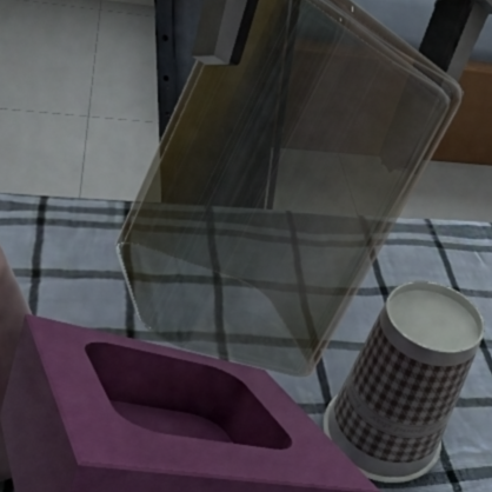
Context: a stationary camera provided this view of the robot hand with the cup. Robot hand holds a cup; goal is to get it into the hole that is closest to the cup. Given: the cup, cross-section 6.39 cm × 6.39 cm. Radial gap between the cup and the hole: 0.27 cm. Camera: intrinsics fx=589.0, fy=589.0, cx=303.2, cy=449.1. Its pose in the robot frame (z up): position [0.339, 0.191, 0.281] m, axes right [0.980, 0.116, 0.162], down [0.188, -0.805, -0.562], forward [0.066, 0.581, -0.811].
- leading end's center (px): [215, 308]
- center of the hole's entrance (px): [189, 393]
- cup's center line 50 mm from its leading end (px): [284, 168]
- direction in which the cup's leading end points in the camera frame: [-0.49, 0.71, 0.50]
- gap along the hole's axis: 35.5 mm
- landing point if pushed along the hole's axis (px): [181, 398]
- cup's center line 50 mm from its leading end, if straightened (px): [271, 158]
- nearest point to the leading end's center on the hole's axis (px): [222, 306]
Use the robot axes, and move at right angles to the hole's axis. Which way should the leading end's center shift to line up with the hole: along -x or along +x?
+x
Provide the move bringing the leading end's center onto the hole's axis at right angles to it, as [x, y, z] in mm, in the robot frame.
[1.5, 6.6, -4.4]
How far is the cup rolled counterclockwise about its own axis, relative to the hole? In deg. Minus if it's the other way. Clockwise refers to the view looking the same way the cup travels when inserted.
-1
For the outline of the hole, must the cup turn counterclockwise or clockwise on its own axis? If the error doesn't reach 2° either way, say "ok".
ok
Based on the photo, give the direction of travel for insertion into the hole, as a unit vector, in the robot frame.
[-0.21, -0.51, -0.84]
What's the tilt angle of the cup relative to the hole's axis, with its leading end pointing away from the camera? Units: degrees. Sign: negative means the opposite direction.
10
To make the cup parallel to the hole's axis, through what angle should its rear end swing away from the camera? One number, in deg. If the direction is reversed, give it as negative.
10
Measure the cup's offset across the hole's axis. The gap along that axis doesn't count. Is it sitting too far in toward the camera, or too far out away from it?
Too far in toward the camera
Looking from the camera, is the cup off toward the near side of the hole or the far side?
Near side
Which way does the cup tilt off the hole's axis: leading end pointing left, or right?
left
